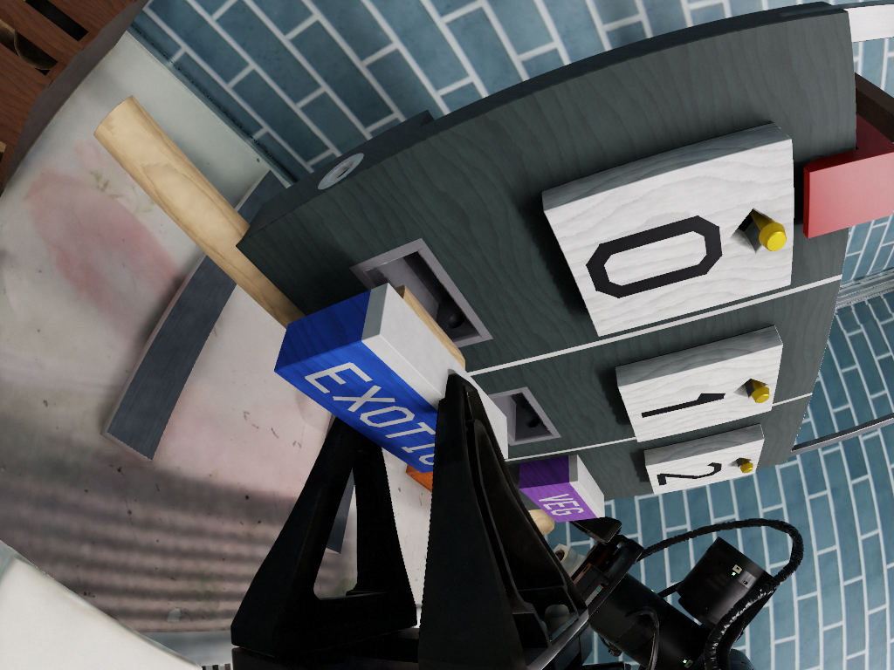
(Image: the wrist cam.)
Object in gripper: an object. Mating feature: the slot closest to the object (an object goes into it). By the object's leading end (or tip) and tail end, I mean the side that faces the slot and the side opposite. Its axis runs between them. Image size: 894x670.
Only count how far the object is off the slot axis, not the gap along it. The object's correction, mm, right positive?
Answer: 1.9 mm

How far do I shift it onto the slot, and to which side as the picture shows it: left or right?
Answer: 1.9 mm to the right

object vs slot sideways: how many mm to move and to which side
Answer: 1.9 mm, right

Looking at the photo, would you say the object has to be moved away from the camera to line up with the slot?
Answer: No

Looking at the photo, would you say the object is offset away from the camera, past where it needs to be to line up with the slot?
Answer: Yes

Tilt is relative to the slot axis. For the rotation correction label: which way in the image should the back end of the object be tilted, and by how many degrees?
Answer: Left, 4.7°
